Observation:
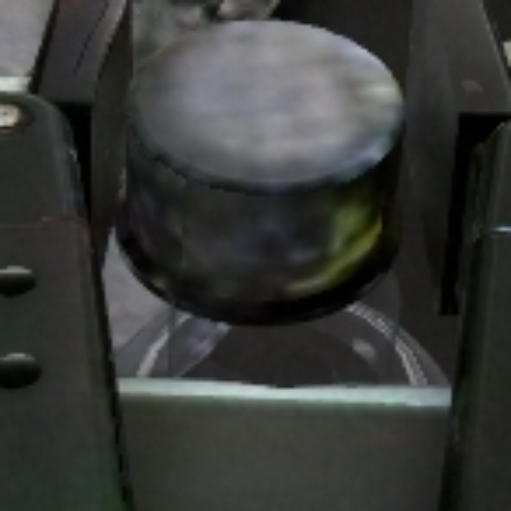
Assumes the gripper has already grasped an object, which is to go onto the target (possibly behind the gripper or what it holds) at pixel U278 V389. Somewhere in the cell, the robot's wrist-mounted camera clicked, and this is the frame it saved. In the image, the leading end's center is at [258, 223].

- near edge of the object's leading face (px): [250, 331]
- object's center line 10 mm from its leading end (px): [262, 155]
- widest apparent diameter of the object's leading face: 288 px
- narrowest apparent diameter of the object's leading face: 199 px
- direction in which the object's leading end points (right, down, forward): [-0.06, 0.82, 0.56]
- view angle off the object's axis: 47.2°
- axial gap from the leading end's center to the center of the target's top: 20 mm
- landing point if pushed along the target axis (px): [251, 348]
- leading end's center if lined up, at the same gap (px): [287, 263]
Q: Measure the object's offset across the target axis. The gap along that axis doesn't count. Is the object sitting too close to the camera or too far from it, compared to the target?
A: Too far
